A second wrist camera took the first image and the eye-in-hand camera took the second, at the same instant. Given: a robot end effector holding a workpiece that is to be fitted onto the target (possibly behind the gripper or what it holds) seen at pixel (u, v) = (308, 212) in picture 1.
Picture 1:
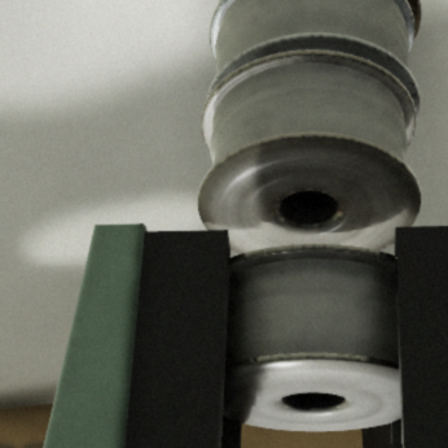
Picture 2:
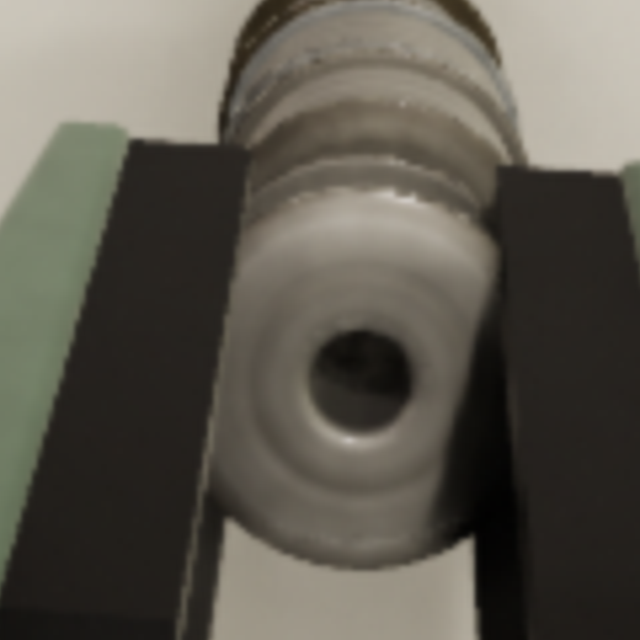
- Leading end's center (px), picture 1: [313, 284]
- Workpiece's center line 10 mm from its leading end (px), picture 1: [313, 385]
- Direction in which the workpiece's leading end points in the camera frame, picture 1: [0.03, -0.94, 0.34]
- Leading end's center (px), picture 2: [361, 328]
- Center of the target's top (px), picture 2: [372, 263]
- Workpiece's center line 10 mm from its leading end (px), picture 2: [361, 374]
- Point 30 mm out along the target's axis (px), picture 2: [359, 491]
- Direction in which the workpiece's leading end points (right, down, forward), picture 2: [0.01, -0.02, 1.00]
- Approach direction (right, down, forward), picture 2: [0.04, -0.20, 0.98]
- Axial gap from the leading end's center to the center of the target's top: 0.9 cm
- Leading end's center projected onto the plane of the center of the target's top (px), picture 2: [365, 271]
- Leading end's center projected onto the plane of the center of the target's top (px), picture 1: [312, 209]
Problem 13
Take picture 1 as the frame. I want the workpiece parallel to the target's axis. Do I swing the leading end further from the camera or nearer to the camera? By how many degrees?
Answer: 10 degrees further
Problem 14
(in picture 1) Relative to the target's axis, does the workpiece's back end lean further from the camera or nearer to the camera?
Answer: Further
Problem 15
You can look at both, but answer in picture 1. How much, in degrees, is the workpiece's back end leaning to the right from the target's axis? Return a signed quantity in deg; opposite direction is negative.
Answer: 0
